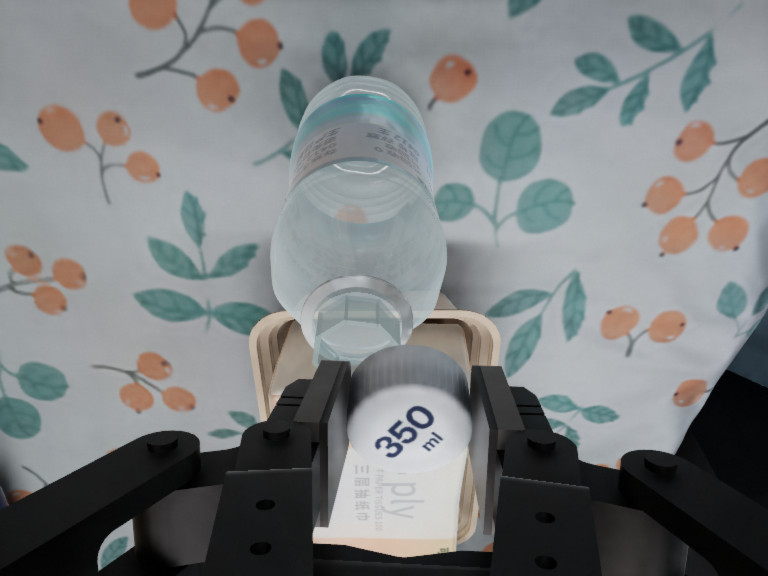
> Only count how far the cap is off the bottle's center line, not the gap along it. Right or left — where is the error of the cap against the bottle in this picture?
Right
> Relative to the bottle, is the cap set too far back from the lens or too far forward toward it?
Too far forward toward the lens, 1.2 mm.
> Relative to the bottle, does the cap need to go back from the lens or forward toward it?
Back from the lens, 1.2 mm.
